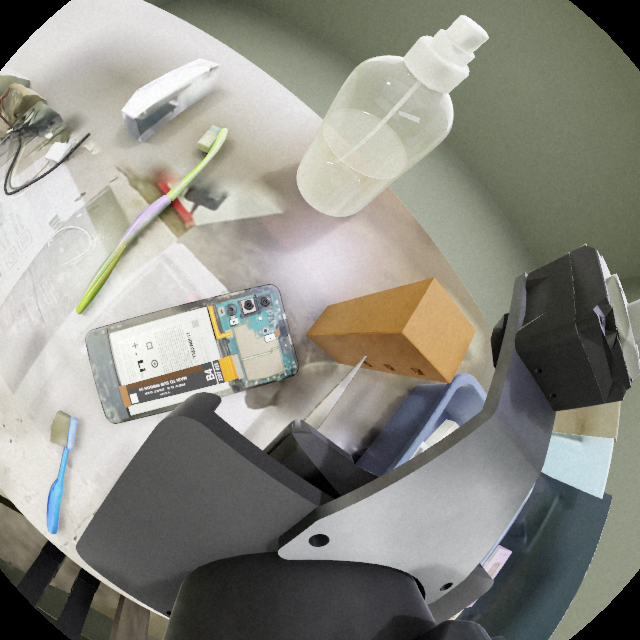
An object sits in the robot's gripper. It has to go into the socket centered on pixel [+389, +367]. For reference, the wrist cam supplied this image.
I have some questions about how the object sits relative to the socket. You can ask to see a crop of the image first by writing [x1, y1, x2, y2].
[320, 310, 420, 410]
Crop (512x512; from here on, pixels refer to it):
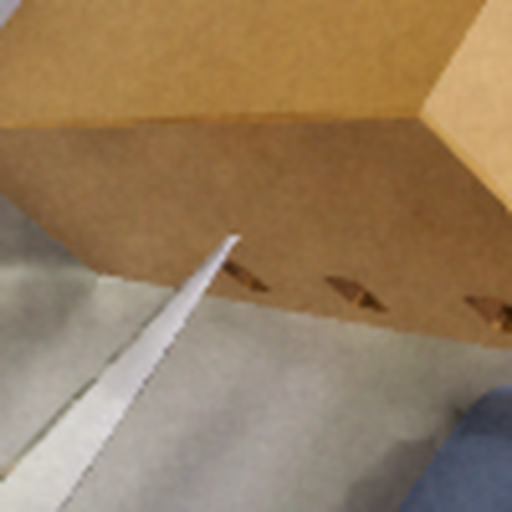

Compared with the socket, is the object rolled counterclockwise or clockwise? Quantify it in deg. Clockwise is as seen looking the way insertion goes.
Can't tell exactly from this view: somewhere between 9° counterclockwise and 54° counterclockwise. I'd look again from closer, or from another side.

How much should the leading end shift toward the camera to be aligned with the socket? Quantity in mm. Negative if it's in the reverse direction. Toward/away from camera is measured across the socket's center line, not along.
-3

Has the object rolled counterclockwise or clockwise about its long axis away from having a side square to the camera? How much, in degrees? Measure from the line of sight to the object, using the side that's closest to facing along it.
Unclear from this view: probably between 42° clockwise and 3° counterclockwise. I'd look again from closer, or from another side.

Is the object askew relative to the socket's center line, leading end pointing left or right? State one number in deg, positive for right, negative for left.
3

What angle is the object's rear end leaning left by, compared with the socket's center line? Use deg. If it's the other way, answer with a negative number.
3

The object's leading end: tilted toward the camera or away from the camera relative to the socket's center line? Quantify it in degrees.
0°

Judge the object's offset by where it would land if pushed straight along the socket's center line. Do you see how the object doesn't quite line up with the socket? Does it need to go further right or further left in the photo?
It needs to go further right.

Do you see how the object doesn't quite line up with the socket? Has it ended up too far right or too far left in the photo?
It's ended up too far left.

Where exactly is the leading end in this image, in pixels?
x=233, y=235

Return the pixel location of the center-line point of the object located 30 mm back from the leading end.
x=62, y=451

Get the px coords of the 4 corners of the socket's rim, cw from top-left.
x=319, y=275, x=356, y=280, x=391, y=312, x=354, y=306

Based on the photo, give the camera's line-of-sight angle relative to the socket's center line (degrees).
74°

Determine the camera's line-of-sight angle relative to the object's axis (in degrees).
75°

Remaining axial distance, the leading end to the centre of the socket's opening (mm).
3 mm

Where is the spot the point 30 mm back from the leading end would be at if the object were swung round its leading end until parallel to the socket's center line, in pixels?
x=74, y=460

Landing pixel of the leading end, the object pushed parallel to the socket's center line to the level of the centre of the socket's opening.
x=248, y=214
